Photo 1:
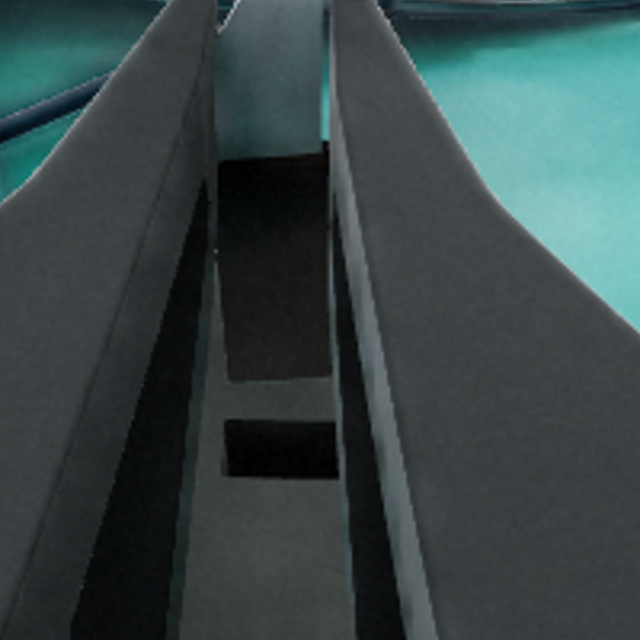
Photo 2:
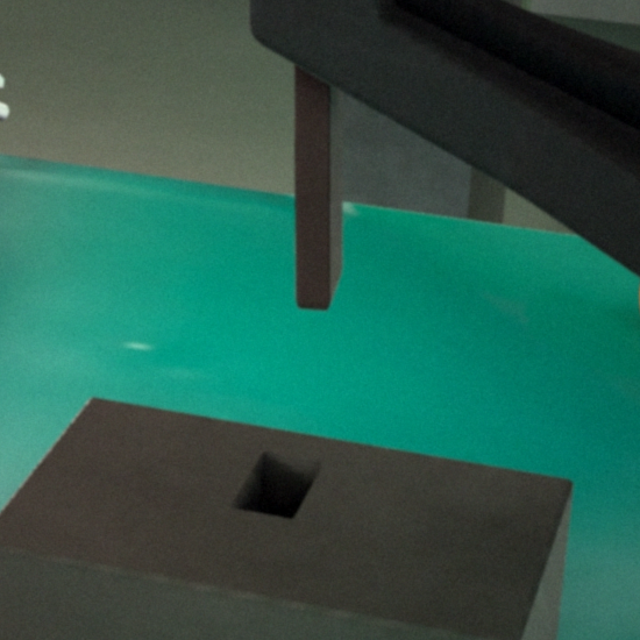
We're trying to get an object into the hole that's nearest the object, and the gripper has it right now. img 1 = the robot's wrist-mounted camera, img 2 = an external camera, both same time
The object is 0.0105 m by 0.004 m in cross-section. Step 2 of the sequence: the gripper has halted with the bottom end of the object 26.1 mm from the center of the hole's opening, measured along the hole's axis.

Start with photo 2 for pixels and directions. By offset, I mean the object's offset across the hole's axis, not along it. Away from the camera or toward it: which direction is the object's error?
Toward the camera.
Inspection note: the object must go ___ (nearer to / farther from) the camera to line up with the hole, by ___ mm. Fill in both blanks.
Farther from, 1.2 mm
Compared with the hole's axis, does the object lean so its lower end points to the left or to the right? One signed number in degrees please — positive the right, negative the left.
3
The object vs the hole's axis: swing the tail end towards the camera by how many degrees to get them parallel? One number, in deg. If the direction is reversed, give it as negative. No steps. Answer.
0
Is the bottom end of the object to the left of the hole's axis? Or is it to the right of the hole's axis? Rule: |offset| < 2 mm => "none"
Right
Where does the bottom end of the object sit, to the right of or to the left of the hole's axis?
Right
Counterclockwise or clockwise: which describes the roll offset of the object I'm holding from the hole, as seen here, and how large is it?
Counterclockwise, 6°.
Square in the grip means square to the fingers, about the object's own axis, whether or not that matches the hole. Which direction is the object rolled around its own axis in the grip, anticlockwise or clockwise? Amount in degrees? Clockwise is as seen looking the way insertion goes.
6 deg anticlockwise
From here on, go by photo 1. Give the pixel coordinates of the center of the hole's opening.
[287, 449]
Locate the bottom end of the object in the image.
[282, 369]
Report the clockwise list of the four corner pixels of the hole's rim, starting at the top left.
[223, 418], [352, 420], [353, 479], [220, 477]
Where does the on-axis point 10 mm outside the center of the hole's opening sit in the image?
[286, 409]
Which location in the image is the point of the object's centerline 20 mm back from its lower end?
[277, 250]
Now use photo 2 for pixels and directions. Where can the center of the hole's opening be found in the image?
[278, 484]
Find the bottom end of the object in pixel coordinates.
[319, 296]
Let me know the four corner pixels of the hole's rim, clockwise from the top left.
[263, 450], [325, 461], [293, 519], [229, 507]
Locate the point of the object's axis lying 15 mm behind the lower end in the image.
[319, 175]
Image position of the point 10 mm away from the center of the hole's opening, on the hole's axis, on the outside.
[281, 411]
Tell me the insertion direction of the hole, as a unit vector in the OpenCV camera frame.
[-0.02, 0.90, 0.43]
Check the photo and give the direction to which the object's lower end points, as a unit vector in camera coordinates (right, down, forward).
[0.02, 0.91, 0.42]
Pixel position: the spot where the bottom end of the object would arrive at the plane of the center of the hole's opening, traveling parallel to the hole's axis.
[310, 490]
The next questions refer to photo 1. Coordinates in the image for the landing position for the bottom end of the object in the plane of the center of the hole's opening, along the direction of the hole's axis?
[285, 479]
